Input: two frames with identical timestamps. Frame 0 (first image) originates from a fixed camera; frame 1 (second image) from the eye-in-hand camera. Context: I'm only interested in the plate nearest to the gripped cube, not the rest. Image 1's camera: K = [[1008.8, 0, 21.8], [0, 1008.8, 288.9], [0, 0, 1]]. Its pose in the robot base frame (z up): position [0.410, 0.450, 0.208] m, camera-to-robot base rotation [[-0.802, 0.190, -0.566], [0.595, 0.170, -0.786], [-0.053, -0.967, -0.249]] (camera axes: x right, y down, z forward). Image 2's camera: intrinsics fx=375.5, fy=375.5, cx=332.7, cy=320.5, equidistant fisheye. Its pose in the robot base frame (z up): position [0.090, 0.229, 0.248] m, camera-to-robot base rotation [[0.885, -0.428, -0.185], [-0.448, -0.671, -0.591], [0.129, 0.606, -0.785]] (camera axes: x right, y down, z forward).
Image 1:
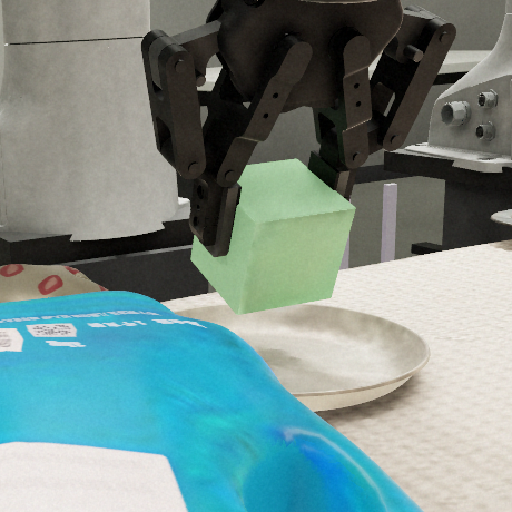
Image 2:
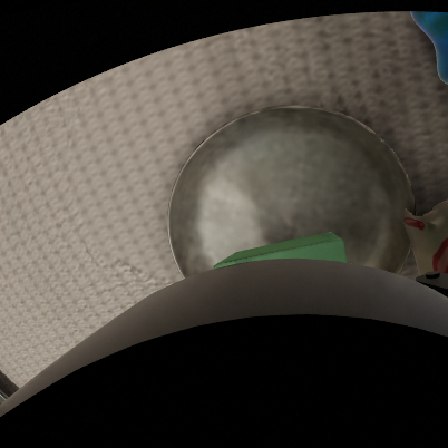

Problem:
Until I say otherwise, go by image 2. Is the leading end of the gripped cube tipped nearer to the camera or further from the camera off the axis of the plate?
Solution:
Further
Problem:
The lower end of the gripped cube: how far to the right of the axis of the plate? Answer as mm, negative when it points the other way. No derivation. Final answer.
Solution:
-2.6
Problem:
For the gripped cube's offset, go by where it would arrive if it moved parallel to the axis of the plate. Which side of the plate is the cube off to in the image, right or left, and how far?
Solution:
Left, 2.6 mm
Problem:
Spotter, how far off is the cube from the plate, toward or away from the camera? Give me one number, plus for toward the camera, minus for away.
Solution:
-18.8 mm
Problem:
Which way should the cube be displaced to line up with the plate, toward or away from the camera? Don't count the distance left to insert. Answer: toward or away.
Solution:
toward
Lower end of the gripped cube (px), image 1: (259, 279)
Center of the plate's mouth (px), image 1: (269, 341)
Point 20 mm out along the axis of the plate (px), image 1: (270, 299)
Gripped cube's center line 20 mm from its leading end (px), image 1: (265, 243)
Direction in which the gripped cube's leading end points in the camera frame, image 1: [-0.03, 0.83, 0.56]
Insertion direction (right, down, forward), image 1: [0.05, 0.97, 0.25]
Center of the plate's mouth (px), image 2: (293, 234)
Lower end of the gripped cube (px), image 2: (292, 288)
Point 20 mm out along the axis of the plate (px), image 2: (294, 250)
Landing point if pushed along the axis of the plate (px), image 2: (290, 264)
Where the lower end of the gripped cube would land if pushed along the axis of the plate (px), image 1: (258, 329)
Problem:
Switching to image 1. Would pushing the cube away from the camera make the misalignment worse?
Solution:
Yes
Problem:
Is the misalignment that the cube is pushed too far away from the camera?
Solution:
Yes
